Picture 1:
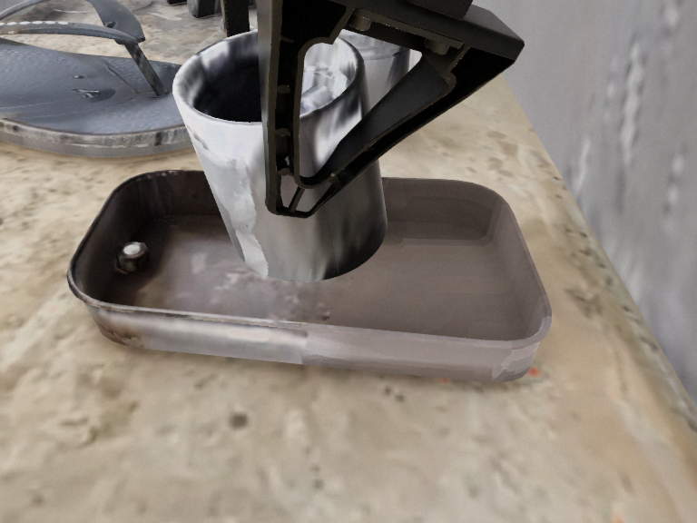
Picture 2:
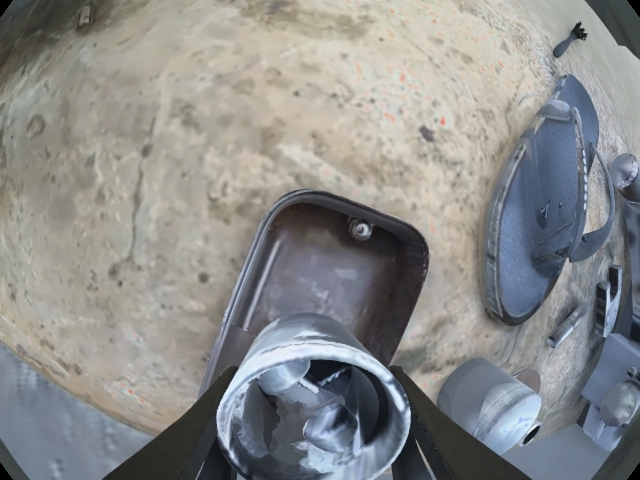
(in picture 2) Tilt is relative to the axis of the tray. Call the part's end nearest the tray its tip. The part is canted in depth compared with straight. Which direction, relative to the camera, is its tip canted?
Away from the camera

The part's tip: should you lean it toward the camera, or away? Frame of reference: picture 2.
toward

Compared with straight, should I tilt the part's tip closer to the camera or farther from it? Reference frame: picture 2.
Closer to the camera.

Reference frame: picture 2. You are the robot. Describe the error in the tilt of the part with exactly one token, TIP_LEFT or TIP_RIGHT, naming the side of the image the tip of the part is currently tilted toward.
TIP_RIGHT

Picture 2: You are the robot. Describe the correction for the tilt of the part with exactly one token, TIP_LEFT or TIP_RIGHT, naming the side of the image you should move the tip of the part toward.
TIP_LEFT
